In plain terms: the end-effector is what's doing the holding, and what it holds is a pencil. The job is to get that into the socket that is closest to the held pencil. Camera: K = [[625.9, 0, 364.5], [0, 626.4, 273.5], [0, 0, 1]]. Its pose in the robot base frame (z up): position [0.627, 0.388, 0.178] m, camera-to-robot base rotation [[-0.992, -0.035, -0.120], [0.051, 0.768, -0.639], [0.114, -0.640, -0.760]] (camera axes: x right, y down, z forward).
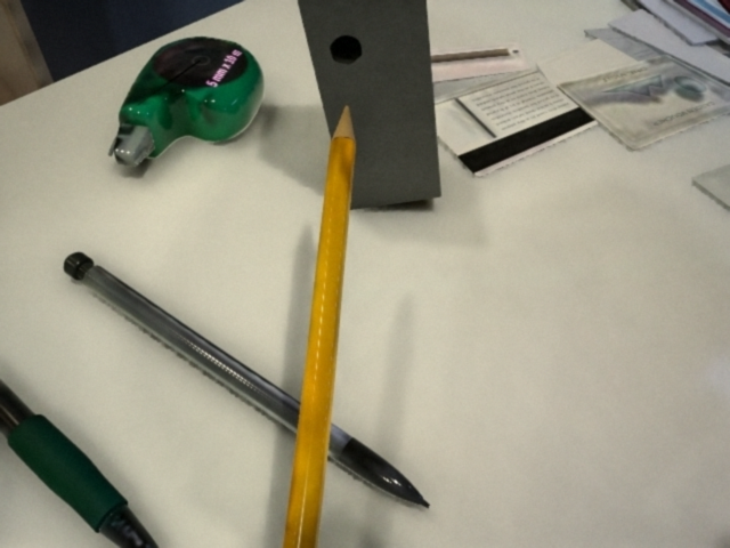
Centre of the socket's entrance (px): (346, 50)
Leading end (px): (347, 106)
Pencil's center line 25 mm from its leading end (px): (339, 176)
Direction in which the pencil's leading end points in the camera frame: [0.07, -0.89, 0.45]
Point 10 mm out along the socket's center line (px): (347, 67)
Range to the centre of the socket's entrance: 21.2 cm
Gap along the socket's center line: 27.1 mm
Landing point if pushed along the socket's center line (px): (344, 55)
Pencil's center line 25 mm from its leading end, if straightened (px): (350, 161)

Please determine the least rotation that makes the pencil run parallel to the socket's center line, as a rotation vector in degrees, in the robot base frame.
[14, 0, 5]

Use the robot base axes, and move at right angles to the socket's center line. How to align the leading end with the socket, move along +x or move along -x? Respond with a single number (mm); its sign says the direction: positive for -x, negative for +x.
0.4

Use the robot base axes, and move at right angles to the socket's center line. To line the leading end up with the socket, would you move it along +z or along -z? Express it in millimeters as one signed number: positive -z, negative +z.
-1.9

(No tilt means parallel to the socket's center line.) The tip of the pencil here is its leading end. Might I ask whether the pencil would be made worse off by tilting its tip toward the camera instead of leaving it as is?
Yes

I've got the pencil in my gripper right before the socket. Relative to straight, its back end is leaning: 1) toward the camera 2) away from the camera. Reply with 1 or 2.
2

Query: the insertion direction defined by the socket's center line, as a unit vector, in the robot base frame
[0.00, -1.00, 0.00]

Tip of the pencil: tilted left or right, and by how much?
Right by 7.1°

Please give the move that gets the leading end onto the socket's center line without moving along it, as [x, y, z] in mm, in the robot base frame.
[-0.4, 0.0, 1.9]

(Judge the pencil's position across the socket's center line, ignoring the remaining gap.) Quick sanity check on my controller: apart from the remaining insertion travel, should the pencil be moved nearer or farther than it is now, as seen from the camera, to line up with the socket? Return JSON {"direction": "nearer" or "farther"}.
{"direction": "nearer"}

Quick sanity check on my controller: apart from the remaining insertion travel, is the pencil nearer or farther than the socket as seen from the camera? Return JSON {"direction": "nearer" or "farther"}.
{"direction": "farther"}
